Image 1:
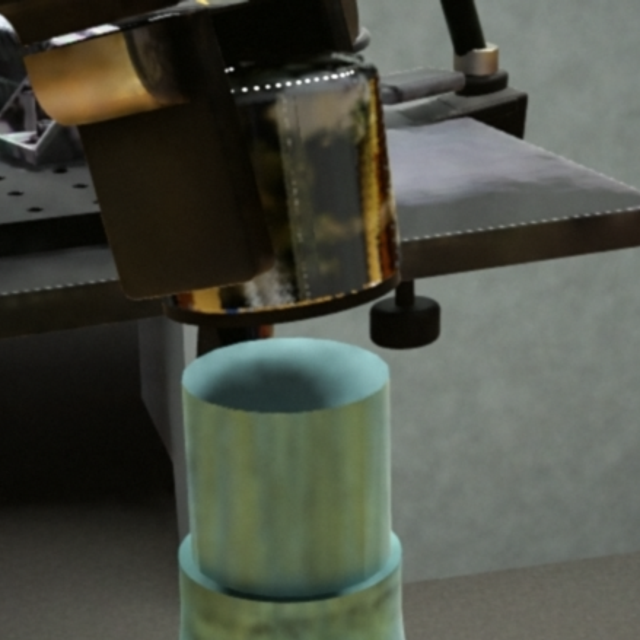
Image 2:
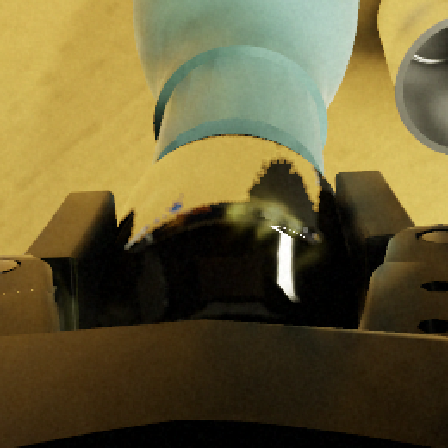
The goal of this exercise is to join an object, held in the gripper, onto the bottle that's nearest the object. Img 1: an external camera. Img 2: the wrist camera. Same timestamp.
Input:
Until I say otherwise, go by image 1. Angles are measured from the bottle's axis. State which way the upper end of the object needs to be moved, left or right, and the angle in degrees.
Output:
Right, 8 degrees

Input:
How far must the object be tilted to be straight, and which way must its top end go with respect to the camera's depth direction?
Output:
4 degrees, top end toward the camera

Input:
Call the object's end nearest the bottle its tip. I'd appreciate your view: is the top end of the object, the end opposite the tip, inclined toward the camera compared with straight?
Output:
No

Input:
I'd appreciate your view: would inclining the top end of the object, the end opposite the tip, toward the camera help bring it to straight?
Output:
Yes
